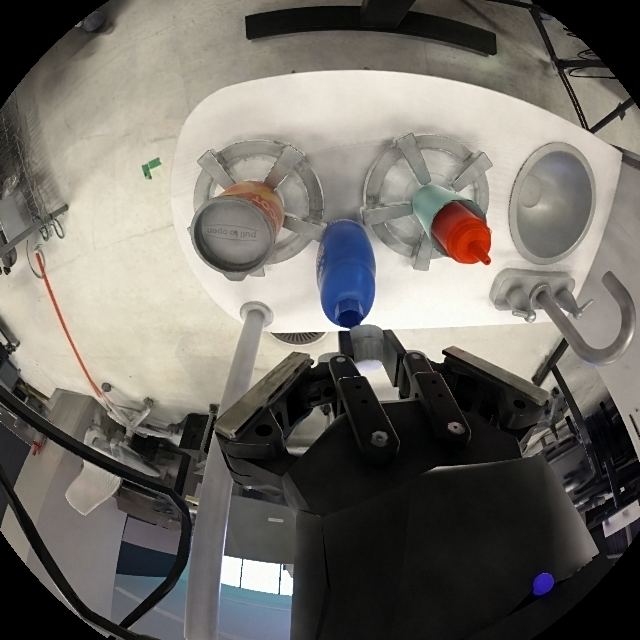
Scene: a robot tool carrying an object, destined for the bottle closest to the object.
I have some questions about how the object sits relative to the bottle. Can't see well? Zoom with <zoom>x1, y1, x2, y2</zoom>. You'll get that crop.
<zoom>310, 290, 410, 390</zoom>
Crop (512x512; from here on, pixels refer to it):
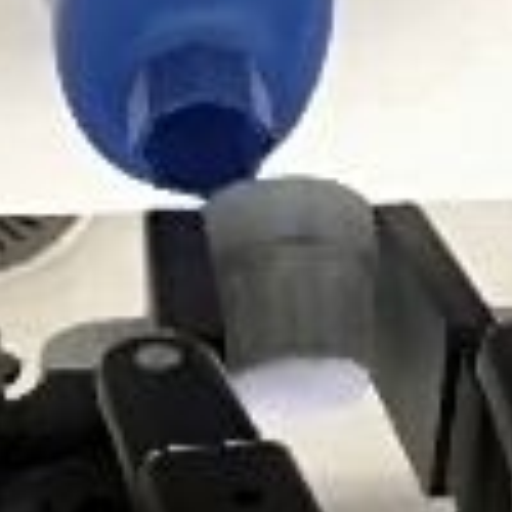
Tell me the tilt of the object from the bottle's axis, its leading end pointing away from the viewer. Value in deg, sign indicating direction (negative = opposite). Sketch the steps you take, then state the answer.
If it were straight, the object would be seen about 45° from end-on
It's seen about 60° from end-on
Its rear end leans 60 - 45 = 15° away from the viewer, so its leading end points toward the viewer
So: -15
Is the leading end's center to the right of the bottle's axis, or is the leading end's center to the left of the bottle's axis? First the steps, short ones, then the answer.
Leading end at (279, 224), bottle at (202, 147)
Gap along the axis ≈ 13.9 mm
Pushed straight on, it lands at (270, 153)
Its miss has a component of 66.6 px to the right
Scale that way ≈ 7.32 px/mm
Offset = 66.6 / 7.32 = 9.1 mm
So: Right
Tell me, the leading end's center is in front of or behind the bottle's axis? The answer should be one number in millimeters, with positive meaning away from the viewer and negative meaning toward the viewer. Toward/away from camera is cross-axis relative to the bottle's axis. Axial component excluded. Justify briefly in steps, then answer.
Leading end at (279, 224), bottle at (202, 147)
Gap along the axis ≈ 13.9 mm
Pushed straight on, it lands at (270, 153)
Its miss has a component of 13.6 px away from the viewer
Scale that way ≈ 5.49 px/mm
Offset = 13.6 / 5.49 = 2.5 mm
So: +2.5
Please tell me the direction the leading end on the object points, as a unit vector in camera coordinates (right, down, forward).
[-0.01, -0.83, 0.56]
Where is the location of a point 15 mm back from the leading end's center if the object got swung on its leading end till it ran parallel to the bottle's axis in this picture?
(290, 311)
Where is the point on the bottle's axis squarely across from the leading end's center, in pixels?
(208, 219)
